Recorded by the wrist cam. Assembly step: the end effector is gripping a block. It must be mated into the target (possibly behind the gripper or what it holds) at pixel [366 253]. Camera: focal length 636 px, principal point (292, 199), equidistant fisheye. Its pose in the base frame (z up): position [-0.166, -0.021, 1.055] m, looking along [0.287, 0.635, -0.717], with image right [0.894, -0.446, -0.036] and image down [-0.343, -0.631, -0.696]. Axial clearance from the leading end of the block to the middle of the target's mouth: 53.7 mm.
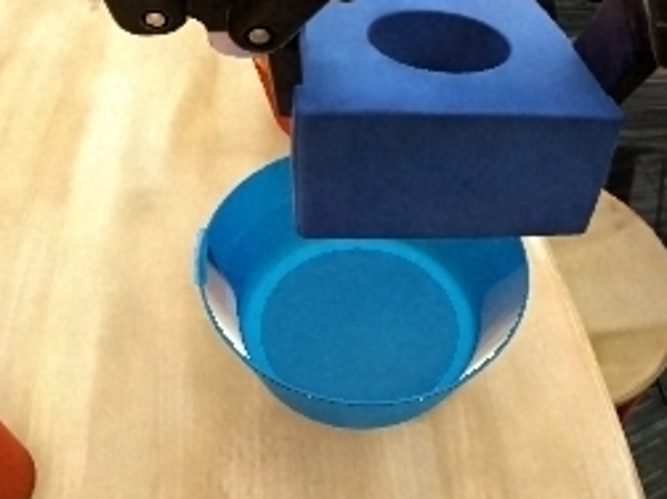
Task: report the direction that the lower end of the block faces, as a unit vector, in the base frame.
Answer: [-0.08, -0.09, -0.99]

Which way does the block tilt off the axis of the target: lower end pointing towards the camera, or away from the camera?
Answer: towards

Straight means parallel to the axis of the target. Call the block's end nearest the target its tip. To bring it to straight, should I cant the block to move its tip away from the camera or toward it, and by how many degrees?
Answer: Tip away from the camera, 7°

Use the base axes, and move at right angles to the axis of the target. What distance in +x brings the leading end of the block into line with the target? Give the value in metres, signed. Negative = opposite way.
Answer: -0.0091

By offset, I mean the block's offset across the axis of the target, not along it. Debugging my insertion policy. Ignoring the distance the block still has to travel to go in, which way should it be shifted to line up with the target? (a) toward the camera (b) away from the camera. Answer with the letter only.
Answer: b

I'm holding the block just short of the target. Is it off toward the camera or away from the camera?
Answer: It's off toward the camera.

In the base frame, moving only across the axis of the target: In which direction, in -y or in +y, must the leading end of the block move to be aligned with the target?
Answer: +y

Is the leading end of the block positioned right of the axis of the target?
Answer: yes

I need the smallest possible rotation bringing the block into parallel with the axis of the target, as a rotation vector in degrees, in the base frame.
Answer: [5, -4, 0]

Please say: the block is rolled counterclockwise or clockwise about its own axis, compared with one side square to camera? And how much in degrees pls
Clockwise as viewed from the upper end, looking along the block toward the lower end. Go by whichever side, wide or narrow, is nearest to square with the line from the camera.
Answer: counterclockwise, 14°

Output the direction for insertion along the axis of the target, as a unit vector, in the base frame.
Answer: [0.00, 0.00, -1.00]
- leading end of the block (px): (422, 152)
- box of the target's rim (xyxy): [207, 147, 525, 399]
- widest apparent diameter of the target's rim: 321 px
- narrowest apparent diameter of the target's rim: 251 px
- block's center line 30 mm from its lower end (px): (434, 60)
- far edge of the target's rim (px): (381, 147)
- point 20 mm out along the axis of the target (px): (369, 215)
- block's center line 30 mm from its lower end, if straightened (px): (433, 66)
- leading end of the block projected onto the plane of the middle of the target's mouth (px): (405, 266)
